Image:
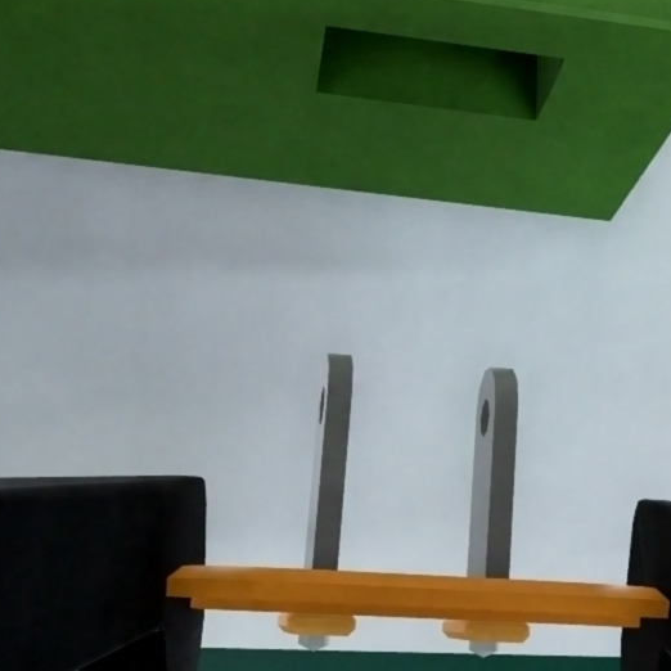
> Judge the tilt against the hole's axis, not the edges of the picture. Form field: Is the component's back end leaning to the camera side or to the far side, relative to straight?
The back end leans 8° to the far side.
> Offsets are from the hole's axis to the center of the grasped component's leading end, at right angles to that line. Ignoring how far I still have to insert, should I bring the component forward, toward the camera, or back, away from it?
I should bring it forward.
